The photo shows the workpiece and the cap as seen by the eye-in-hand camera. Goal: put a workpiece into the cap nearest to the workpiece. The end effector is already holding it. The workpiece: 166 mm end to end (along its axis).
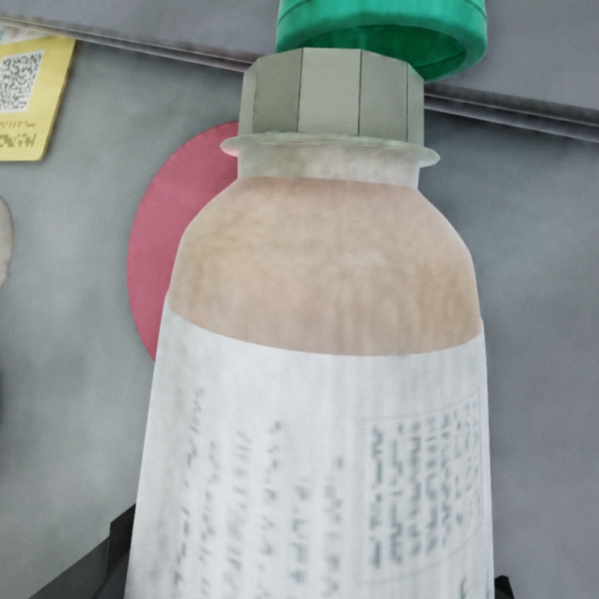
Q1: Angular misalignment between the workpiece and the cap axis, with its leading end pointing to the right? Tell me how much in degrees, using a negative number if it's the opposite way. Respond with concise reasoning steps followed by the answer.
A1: Leading end at (331,84)
50 mm back along its center line: (318,356)
If it were straight, that would be at (320,351)
The difference has a component of 1.8 px to the left
At about 5.64 px/mm, that's 1.8 / 5.64 = 0.3 mm
Its back end leans asin(0.3 / 50) = 0° that way
Answer: 0
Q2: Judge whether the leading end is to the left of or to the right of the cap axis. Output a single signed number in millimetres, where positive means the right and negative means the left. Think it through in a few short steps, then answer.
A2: Leading end at (331,84), cap at (374,62)
Gap along the axis ≈ 5.0 mm
Pushed straight in, it lands at (332,60)
Its miss has a component of 42.2 px to the left
Scale that way ≈ 4.95 px/mm
Offset = 42.2 / 4.95 = 8.5 mm
Answer: -8.5
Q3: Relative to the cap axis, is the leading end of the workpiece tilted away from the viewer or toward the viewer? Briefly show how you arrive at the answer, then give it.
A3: If it were straight, the workpiece would be seen about 74° from end-on
It's seen about 71° from end-on
Its back end leans 74 - 71 = 3° toward the viewer, so its leading end points away from the viewer
Answer: Away
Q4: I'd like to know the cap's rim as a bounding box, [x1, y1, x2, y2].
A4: [291, 24, 466, 85]
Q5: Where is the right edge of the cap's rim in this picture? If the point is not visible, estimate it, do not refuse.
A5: (463,62)
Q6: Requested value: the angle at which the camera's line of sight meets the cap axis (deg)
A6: 70°
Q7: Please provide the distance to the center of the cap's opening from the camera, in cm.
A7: 7.5 cm
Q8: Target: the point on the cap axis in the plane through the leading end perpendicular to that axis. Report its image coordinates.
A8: (374,86)
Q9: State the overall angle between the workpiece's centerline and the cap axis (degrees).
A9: 3°
